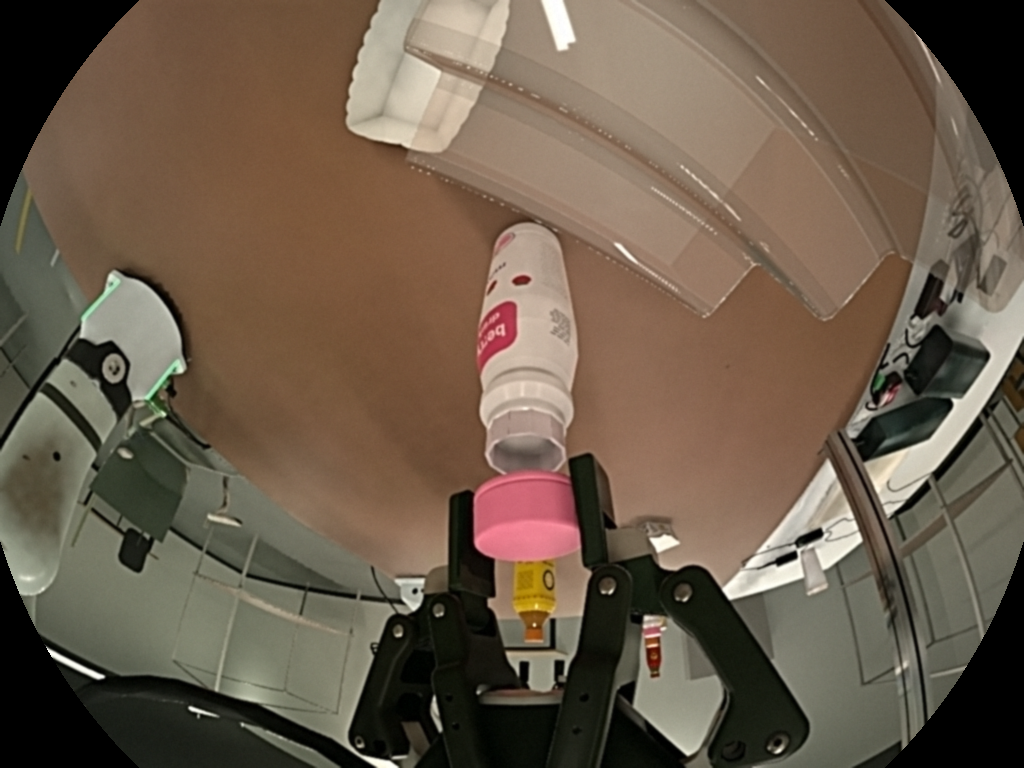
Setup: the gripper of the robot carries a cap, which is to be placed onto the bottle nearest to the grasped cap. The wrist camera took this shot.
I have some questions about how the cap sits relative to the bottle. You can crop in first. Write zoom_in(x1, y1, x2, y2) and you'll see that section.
zoom_in(410, 360, 650, 600)
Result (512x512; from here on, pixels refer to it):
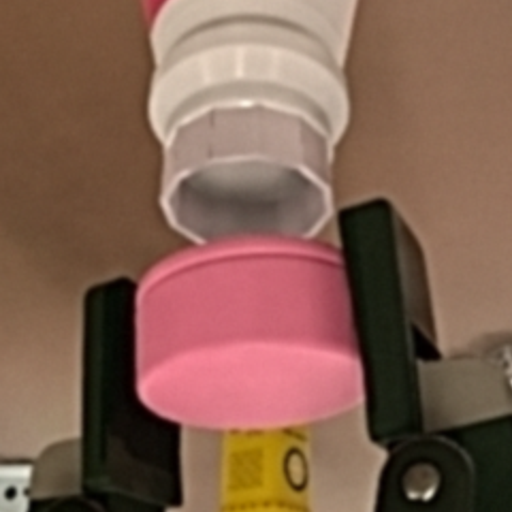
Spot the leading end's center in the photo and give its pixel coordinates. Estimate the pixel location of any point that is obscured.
[253, 291]
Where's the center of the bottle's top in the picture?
[247, 207]
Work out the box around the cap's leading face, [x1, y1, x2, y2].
[137, 231, 368, 338]
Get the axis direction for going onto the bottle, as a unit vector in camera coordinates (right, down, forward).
[0.04, -0.70, 0.72]
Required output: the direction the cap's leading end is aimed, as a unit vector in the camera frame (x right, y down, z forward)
[-0.04, -0.70, 0.71]
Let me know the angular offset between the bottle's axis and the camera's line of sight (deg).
55.6
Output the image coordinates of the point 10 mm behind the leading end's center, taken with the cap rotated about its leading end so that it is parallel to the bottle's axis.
[252, 344]
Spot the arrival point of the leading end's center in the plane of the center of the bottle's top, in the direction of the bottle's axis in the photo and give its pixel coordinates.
[254, 184]
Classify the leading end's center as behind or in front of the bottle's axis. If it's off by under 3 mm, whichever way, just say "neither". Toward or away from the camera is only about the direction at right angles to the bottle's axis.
in front
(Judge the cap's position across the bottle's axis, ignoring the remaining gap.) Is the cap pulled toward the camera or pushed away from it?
pulled
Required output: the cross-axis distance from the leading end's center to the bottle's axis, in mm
7.8
